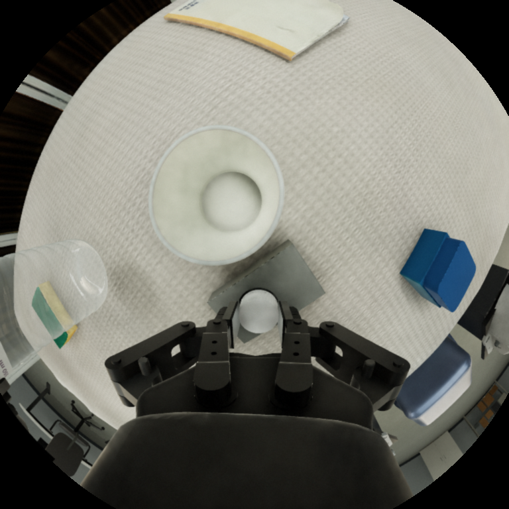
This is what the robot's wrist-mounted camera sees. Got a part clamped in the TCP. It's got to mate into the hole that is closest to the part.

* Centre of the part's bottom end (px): [258, 307]
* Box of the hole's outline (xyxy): [238, 287, 278, 323]
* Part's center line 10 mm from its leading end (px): [258, 312]
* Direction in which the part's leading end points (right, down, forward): [0.04, -0.19, 0.98]
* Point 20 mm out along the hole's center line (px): [258, 318]
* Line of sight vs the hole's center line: 27.2°
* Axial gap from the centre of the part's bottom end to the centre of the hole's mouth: 1 mm
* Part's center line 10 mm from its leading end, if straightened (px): [258, 312]
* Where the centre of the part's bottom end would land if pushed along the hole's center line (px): [258, 306]
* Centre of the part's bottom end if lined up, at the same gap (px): [258, 307]
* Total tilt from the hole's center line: 2.0°
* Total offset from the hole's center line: 0 mm
